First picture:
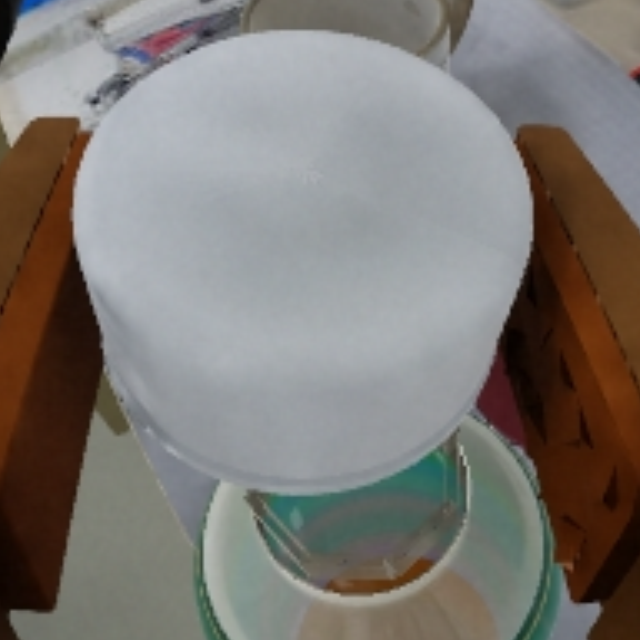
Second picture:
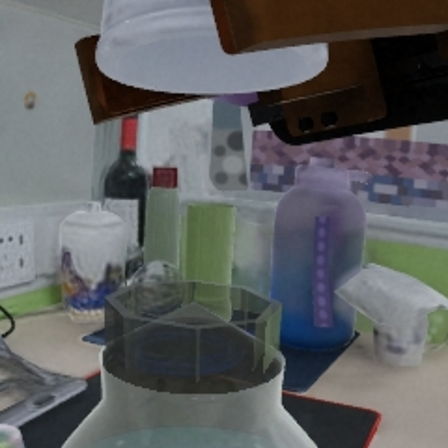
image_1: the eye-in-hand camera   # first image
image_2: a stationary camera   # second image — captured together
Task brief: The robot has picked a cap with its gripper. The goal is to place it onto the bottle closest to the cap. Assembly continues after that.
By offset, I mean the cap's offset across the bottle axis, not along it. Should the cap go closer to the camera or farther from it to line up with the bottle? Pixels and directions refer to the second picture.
Farther

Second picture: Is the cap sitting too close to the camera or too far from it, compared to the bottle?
Too close

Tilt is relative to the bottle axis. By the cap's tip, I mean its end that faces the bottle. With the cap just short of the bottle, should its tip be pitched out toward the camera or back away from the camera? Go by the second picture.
Back away from the camera

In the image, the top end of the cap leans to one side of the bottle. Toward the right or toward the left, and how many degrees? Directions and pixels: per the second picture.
Toward the left, 4°

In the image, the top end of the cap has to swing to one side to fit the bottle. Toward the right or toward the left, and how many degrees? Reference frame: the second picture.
Toward the right, 4°

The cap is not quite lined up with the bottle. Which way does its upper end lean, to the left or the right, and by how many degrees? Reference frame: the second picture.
To the left, 4°
